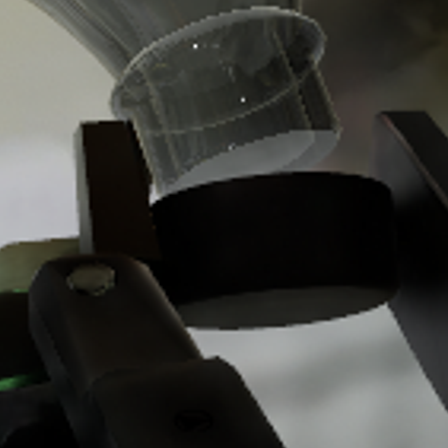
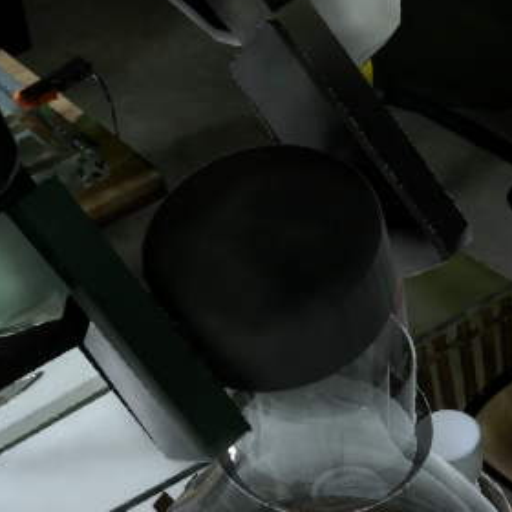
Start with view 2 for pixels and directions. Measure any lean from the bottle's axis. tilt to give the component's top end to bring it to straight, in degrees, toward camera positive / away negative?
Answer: -10.6°
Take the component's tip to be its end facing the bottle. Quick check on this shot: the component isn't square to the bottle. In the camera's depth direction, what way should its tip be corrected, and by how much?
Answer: Toward the camera, 10.6°
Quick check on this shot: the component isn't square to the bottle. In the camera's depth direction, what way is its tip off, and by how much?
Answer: Away from the camera, 10.6°
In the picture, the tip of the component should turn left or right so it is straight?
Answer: left
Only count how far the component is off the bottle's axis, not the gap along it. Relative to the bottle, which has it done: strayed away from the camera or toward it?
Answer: away
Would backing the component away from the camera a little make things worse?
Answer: Yes
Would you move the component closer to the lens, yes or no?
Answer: Yes
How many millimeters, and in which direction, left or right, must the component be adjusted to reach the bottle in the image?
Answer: 4 mm, right
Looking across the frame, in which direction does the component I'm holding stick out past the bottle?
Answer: To the left.
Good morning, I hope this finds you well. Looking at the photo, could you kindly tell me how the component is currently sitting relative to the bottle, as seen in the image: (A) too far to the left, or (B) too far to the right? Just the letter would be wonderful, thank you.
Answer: A
